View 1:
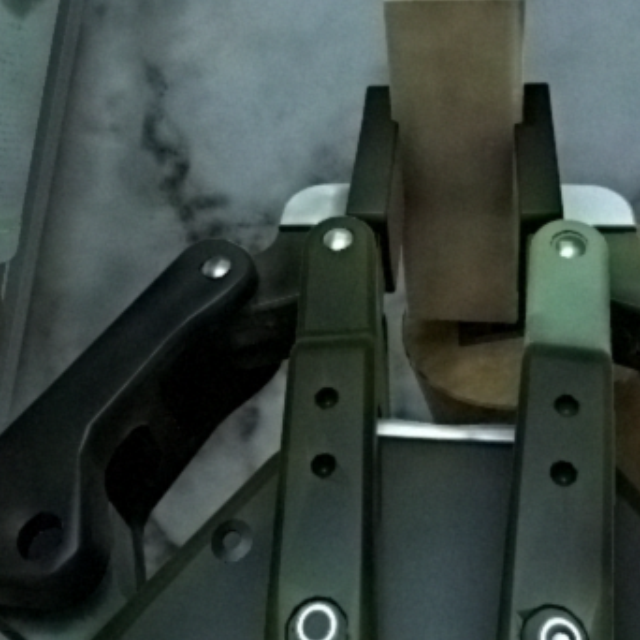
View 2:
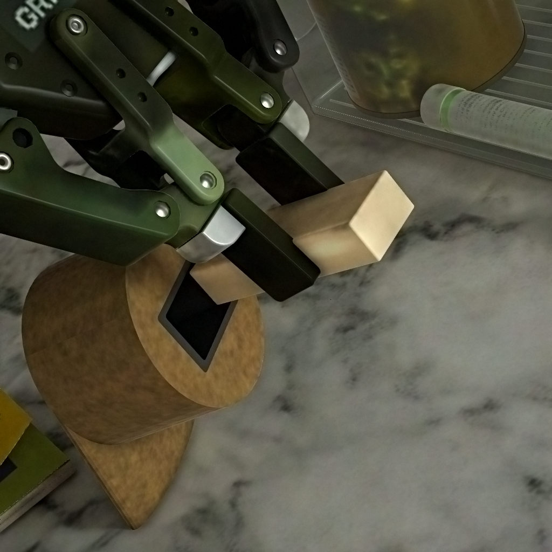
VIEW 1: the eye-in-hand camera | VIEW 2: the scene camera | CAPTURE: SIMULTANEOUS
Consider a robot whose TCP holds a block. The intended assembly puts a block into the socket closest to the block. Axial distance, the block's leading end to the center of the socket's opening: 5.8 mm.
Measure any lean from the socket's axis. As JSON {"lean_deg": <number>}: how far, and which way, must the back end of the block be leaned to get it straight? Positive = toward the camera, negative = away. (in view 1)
{"lean_deg": -6}

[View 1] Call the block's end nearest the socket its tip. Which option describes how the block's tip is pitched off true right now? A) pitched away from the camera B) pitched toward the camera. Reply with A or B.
A

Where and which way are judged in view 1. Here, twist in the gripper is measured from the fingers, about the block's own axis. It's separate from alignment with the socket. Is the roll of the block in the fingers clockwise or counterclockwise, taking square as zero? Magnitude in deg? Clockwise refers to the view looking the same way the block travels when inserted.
2 degrees clockwise
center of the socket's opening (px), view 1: (537, 295)
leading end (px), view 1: (463, 298)
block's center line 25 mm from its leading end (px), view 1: (461, 211)
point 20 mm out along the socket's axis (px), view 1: (516, 226)
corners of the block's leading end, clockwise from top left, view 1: (413, 274), (517, 278), (517, 325), (406, 319)
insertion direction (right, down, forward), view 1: [0.33, 0.84, 0.44]
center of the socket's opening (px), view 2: (199, 308)
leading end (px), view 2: (220, 264)
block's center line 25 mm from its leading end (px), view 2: (269, 249)
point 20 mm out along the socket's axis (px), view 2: (246, 289)
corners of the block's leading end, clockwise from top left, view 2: (224, 223), (252, 255), (216, 306), (187, 273)
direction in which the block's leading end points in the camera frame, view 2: [-0.64, 0.18, 0.75]
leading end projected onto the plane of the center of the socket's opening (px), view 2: (207, 269)
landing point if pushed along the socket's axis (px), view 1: (469, 317)

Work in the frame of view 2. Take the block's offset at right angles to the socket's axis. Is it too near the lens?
No

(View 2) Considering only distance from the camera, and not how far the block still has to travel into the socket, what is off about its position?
It is too far from the camera
